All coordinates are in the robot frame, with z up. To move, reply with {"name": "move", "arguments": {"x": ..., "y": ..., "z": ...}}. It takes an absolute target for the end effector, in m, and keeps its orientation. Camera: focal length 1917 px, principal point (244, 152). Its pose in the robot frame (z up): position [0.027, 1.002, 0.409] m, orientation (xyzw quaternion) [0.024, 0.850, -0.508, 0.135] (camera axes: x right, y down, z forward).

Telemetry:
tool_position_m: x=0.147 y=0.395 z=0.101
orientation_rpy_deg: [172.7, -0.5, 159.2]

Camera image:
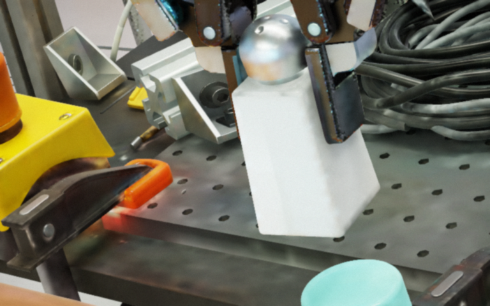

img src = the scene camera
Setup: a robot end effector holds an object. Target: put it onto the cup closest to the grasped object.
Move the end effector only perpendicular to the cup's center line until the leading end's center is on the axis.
{"name": "move", "arguments": {"x": 0.142, "y": 0.406, "z": 0.101}}
